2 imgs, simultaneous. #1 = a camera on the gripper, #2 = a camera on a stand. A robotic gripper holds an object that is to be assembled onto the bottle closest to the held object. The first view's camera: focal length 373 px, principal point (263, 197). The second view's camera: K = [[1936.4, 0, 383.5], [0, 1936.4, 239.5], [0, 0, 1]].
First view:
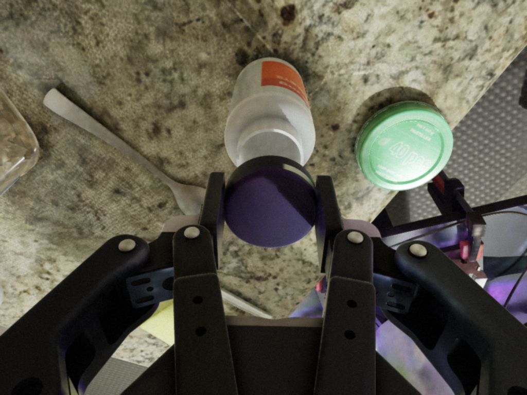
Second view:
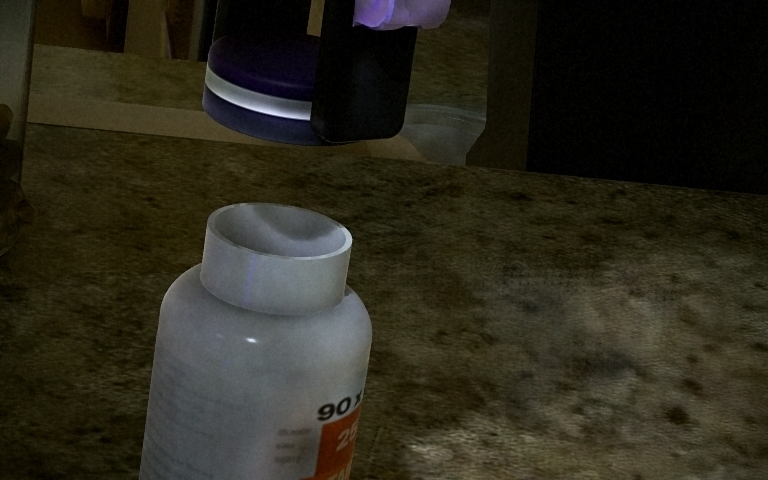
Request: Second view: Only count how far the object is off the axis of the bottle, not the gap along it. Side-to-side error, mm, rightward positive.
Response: -1.6 mm
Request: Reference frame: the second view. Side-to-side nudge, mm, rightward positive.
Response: 1.6 mm
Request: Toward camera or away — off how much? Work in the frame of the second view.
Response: 1.2 mm toward the camera.
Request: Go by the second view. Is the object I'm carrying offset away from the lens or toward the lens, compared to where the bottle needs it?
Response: It's offset toward the lens.
